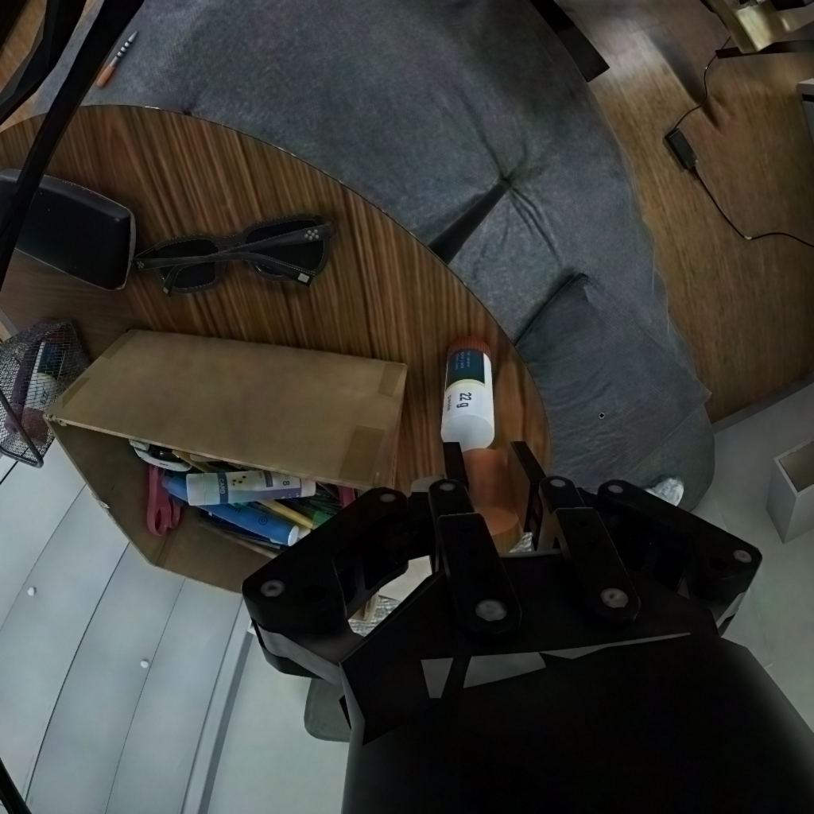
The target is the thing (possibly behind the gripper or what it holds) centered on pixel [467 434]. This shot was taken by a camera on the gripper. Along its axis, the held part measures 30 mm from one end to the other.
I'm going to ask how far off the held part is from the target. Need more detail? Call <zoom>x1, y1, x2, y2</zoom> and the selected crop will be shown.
<zoom>390, 400, 570, 580</zoom>
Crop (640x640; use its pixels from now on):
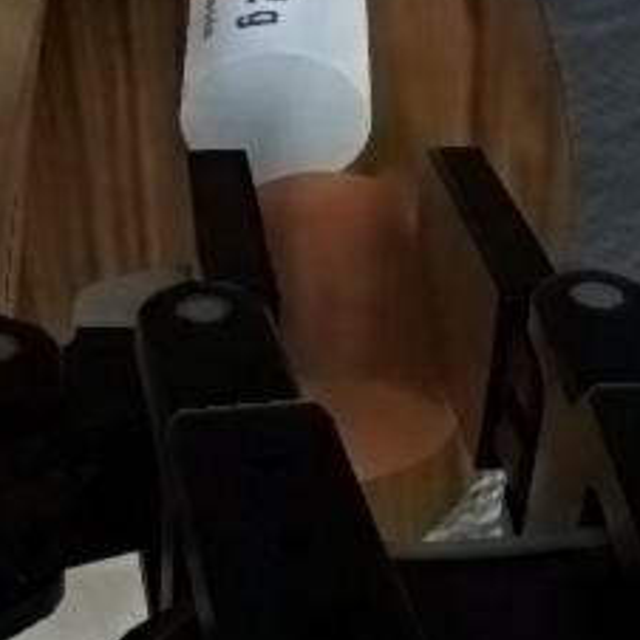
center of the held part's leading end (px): (312, 240)
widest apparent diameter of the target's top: 191 px
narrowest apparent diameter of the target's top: 136 px
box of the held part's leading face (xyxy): [204, 169, 418, 303]
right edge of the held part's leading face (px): (418, 232)
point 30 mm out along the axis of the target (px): (269, 289)
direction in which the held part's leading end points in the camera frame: [0.01, -0.68, 0.73]
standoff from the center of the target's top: 22.6 mm
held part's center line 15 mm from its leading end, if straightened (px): (310, 332)
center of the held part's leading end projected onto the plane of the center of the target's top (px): (313, 118)
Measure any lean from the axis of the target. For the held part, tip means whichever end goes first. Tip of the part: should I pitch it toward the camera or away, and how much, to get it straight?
Away, 3°
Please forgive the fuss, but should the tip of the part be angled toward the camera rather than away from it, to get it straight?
No
